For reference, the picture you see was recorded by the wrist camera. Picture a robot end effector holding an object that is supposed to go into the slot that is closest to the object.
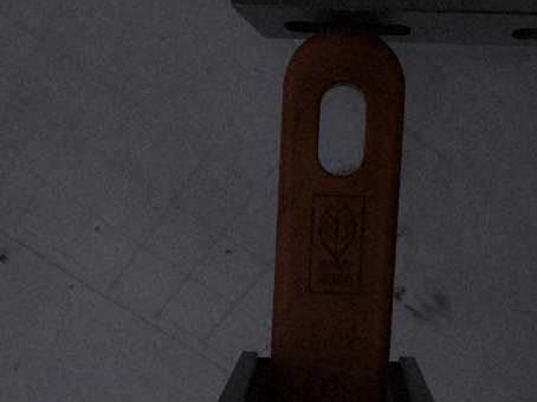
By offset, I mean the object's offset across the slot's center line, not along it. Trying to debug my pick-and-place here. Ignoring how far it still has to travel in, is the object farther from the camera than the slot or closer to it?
Closer
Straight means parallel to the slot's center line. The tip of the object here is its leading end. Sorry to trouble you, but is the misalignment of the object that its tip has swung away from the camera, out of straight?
No
